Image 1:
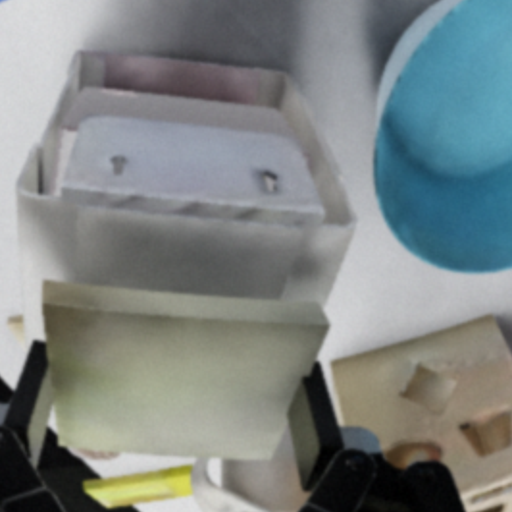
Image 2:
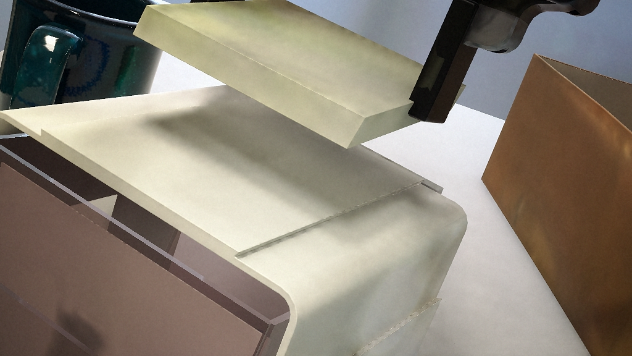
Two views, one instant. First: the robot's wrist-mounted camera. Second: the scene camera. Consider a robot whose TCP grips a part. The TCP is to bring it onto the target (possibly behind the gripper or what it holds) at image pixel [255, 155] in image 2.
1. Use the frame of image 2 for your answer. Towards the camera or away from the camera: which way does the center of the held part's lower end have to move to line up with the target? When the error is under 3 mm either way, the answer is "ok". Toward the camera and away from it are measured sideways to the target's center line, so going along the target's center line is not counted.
Towards

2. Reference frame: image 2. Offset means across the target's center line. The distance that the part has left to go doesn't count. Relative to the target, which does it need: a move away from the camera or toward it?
toward

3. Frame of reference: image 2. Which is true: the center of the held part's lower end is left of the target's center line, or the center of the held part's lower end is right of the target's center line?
Right

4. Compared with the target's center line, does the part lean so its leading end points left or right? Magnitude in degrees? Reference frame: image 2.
Right, 1°

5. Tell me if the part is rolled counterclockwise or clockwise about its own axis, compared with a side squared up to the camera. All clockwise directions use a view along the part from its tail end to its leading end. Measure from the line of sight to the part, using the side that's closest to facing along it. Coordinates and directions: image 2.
Clockwise

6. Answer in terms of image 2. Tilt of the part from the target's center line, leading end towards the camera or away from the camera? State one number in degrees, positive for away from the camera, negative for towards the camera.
1

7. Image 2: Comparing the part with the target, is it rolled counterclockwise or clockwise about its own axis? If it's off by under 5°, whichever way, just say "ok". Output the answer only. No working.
ok
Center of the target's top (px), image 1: (169, 339)
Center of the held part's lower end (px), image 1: (172, 376)
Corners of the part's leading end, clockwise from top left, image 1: (42, 278), (322, 295), (264, 439), (59, 428)
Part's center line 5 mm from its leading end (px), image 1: (171, 388)
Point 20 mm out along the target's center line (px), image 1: (169, 383)
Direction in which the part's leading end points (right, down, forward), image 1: [0.03, -0.54, 0.84]
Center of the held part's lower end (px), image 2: (302, 75)
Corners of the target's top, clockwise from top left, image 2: (38, 126), (266, 93), (426, 178), (239, 253)
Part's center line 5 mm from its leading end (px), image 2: (307, 60)
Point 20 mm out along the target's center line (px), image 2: (275, 97)
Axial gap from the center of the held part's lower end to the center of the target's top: 26 mm
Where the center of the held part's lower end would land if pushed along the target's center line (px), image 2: (276, 149)
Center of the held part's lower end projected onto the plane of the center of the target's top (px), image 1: (172, 316)
